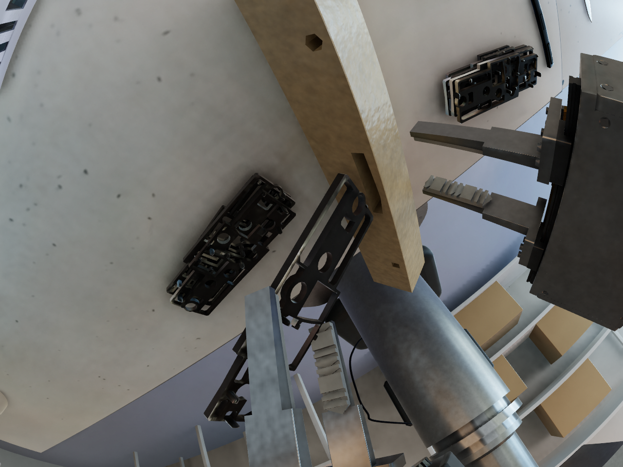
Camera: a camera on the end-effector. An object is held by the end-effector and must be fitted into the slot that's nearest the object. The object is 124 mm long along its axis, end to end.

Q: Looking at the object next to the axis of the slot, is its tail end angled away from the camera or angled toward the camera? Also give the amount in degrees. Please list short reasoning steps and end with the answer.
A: If it were straight, the object would be seen about 55° from end-on
It's seen about 68° from end-on
Its tail end leans 68 - 55 = 13° away from the camera, so its leading end points toward the camera
Answer: away, 13°

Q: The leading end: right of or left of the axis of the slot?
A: left

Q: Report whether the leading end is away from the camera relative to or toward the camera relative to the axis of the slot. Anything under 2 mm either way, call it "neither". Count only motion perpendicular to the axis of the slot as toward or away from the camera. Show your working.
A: Leading end at (360, 192), slot at (369, 185)
Gap along the axis ≈ 9.2 mm
Pushed straight in, it lands at (368, 179)
Its miss has a component of 4.5 px toward the camera
Scale that way ≈ 1.22 px/mm
Offset = 4.5 / 1.22 = 3.7 mm
Answer: toward
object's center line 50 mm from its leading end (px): (307, 286)
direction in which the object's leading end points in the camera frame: [0.50, -0.85, 0.19]
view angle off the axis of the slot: 53°
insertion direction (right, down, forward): [0.49, -0.77, 0.40]
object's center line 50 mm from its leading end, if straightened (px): (308, 281)
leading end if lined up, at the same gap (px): (362, 198)
